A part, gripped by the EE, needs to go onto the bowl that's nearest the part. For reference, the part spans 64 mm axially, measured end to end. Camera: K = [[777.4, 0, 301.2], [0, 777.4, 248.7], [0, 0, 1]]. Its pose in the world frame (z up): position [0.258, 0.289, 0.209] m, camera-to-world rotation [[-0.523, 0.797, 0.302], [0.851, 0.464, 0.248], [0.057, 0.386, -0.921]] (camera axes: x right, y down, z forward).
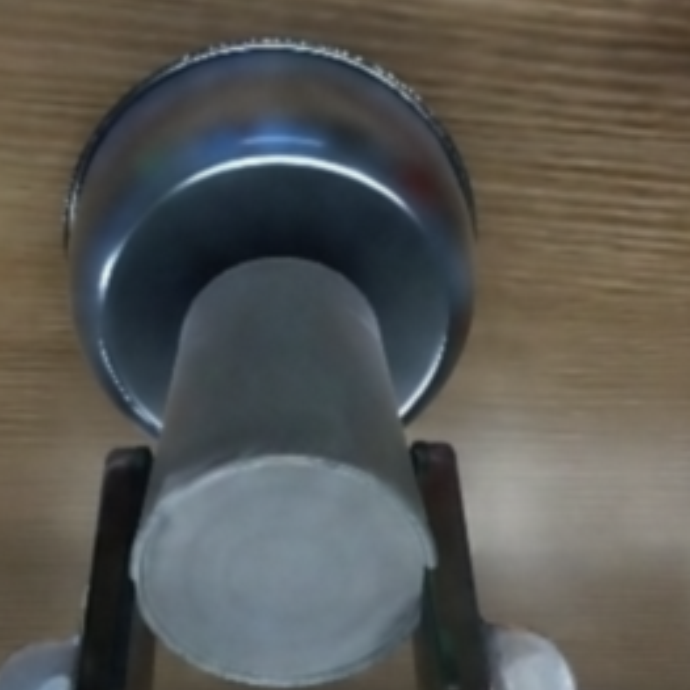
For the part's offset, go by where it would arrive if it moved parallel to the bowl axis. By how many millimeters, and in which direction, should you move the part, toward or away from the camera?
3.5 mm away from the camera
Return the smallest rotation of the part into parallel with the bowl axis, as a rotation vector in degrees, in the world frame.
[-1, -1, 0]
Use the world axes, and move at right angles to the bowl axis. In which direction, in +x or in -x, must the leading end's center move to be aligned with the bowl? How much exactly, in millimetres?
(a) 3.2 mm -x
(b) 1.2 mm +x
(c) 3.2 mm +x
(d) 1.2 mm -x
c
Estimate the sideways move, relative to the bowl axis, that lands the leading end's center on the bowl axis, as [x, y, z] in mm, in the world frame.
[3.2, 1.6, 0.0]
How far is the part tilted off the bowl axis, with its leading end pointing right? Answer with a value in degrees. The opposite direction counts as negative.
1
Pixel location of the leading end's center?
[280, 347]
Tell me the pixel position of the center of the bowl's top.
[277, 327]
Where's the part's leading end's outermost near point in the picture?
[275, 255]
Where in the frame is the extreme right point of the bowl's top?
[455, 316]
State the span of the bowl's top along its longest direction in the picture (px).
362 px
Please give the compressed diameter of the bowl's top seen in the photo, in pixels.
318 px
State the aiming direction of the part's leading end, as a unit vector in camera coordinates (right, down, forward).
[-0.03, -0.39, 0.92]
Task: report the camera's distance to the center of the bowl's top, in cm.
18.3 cm
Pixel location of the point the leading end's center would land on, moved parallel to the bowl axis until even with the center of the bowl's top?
[278, 314]
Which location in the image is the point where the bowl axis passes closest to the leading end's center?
[279, 361]
